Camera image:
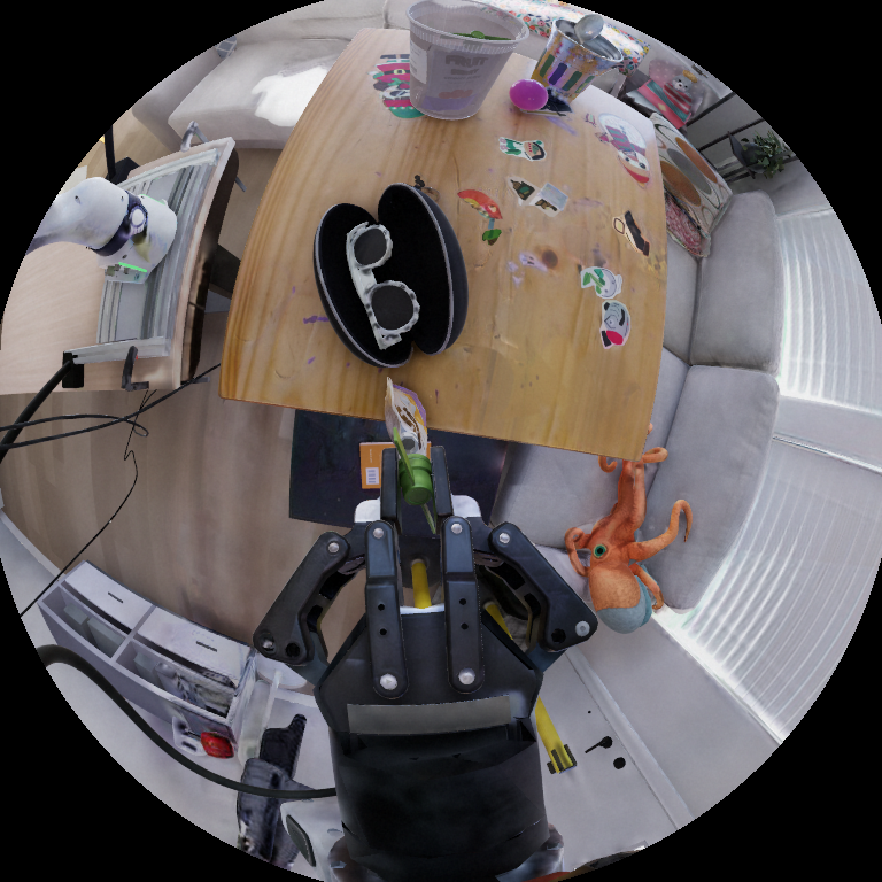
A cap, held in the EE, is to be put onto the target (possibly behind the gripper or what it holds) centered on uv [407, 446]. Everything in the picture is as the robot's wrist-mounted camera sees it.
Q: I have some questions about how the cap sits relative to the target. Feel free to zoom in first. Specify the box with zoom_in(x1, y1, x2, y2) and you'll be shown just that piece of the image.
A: zoom_in(350, 390, 470, 510)
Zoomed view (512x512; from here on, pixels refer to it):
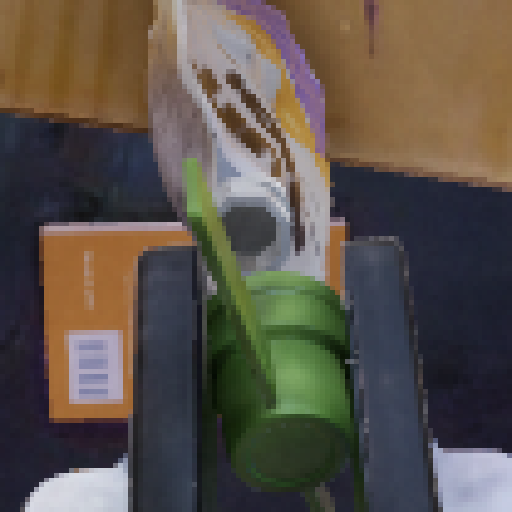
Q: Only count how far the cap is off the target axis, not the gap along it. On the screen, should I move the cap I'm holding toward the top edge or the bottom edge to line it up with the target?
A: top
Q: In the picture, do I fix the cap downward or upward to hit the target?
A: Fix it upward in the picture.
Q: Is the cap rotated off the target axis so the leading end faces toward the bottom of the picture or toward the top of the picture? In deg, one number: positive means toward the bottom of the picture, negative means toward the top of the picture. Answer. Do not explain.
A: -25
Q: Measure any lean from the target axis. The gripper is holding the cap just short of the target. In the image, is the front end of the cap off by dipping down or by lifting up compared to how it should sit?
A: up
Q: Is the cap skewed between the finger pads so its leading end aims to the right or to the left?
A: Left
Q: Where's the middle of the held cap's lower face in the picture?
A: (271, 328)
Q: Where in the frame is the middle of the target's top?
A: (246, 238)
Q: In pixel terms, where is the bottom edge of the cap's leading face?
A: (269, 385)
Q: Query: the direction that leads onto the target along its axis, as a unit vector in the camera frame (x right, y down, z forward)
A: [-0.15, -0.21, 0.97]
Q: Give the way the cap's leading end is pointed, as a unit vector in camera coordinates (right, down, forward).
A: [-0.18, -0.61, 0.77]
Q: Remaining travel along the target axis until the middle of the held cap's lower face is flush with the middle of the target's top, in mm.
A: Unclear from nearly end-on: probably 11 to 30 mm. A side view would help.
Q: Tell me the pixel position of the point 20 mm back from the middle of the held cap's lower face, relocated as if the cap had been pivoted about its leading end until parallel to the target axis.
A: (285, 386)
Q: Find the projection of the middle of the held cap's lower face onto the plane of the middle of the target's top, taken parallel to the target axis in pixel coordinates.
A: (257, 271)
